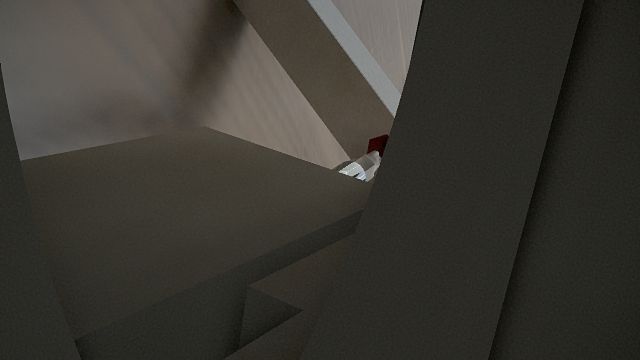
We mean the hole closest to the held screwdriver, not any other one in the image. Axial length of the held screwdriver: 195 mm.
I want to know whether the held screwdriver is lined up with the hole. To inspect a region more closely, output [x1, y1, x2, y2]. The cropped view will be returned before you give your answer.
[340, 100, 440, 200]
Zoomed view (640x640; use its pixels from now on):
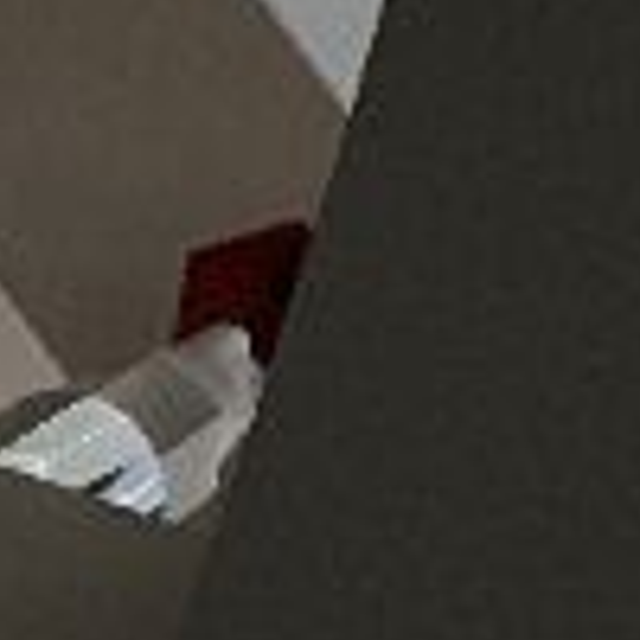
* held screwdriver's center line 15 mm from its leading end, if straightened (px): [142, 443]
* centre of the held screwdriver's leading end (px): [240, 366]
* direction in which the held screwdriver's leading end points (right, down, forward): [0.36, -0.24, 0.90]
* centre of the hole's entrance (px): [277, 333]

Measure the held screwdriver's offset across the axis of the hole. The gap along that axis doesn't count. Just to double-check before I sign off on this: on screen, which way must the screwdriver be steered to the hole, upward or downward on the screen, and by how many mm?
Downward, 1.1 mm

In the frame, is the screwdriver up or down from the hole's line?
It's up from the line in the frame.
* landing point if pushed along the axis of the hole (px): [305, 314]
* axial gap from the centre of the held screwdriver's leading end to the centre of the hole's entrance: 11.3 mm
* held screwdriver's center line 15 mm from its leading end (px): [139, 439]
